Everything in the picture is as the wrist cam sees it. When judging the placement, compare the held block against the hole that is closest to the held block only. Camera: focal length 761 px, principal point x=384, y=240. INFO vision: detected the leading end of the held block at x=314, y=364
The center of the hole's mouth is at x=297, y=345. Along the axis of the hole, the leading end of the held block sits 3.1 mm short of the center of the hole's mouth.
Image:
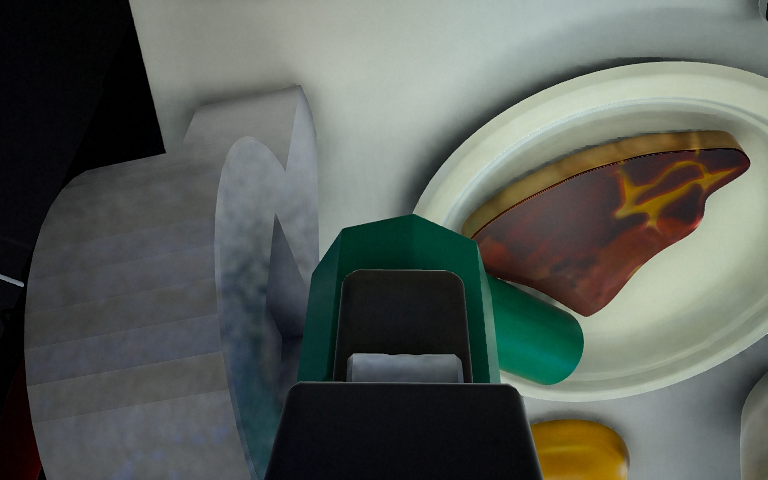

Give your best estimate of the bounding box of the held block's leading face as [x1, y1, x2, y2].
[287, 268, 336, 472]

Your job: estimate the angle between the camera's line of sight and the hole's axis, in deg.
76.0 degrees

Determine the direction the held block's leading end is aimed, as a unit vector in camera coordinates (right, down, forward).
[-0.96, 0.20, 0.21]

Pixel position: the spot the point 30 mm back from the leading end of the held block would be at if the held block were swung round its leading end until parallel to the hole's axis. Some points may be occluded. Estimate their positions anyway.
x=454, y=339

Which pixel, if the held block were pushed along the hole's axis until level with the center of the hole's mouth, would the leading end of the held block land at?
x=300, y=366

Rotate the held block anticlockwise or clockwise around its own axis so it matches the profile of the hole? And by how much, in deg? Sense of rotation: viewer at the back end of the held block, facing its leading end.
Anticlockwise, 0.6 degrees

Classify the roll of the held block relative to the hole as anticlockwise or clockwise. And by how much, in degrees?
Clockwise, 0.6 degrees

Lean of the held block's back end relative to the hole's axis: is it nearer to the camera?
Yes

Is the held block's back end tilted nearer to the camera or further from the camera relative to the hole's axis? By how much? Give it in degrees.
Nearer, 5.9 degrees

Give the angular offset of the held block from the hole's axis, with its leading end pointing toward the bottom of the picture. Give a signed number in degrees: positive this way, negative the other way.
-0.2
